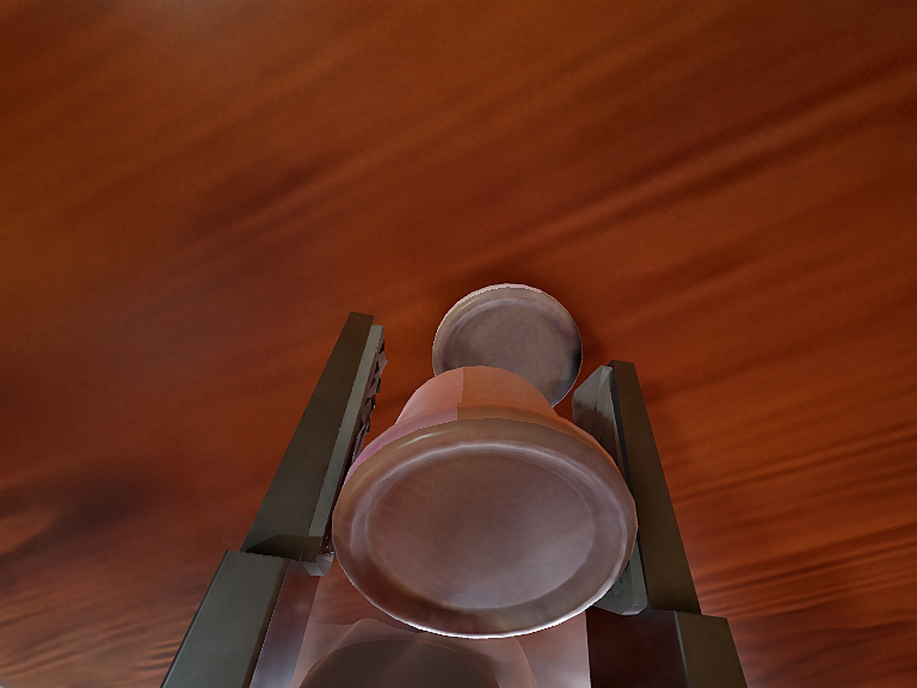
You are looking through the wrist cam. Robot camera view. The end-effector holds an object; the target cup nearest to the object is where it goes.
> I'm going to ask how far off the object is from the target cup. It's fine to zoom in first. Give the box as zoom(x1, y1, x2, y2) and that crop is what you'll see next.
zoom(250, 190, 740, 680)
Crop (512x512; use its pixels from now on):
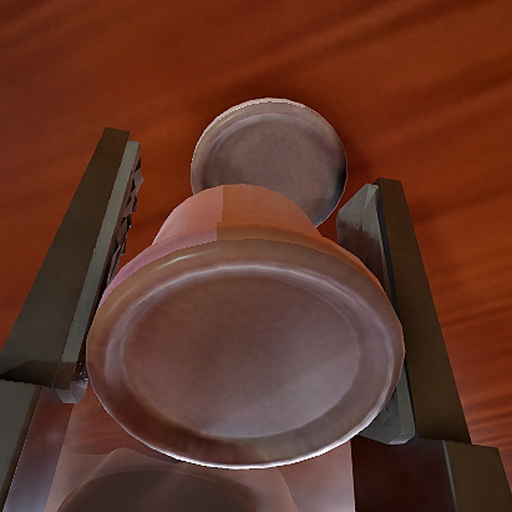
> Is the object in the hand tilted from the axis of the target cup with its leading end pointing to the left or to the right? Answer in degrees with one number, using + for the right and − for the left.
-1
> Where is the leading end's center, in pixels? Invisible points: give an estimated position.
(236,252)
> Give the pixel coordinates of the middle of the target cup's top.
(268,179)
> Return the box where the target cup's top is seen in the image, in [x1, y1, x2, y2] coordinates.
[190, 103, 348, 245]
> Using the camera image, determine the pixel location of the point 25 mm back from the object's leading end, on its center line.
(244,371)
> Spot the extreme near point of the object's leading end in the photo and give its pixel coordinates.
(225,181)
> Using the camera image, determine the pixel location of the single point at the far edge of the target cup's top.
(275,245)
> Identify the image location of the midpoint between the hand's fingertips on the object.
(247,181)
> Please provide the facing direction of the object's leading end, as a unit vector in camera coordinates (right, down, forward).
[0.01, -0.40, 0.92]
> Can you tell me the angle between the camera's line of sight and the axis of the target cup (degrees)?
27°
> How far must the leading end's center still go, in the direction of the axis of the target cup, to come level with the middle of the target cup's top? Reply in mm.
30.2 mm
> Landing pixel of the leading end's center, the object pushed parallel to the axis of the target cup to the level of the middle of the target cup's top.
(234,180)
